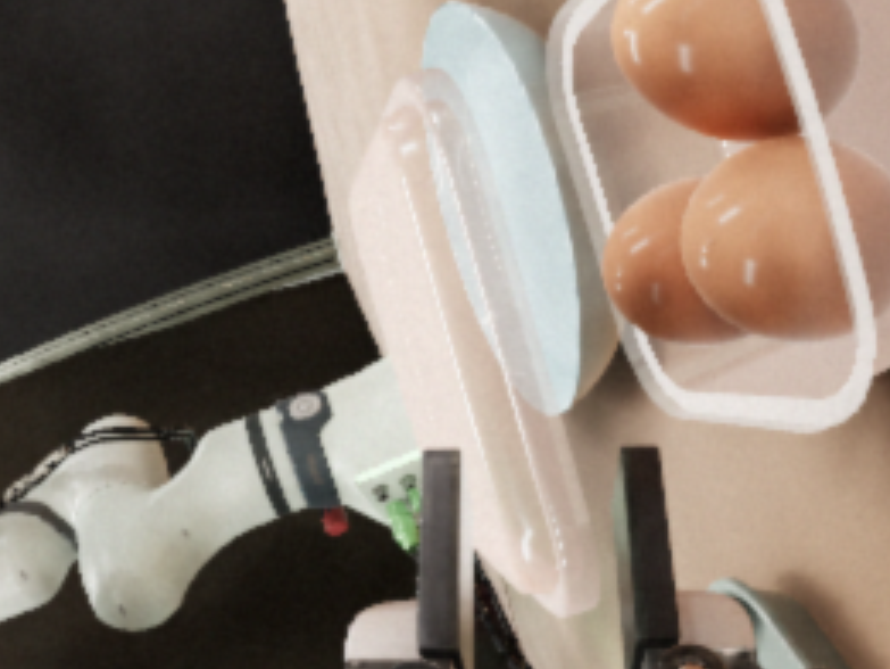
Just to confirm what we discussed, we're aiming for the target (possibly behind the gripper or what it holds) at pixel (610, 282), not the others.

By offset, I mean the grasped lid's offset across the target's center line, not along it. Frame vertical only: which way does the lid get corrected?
Toward the top
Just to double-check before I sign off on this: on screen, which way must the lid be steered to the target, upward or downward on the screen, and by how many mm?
Upward, 4.3 mm
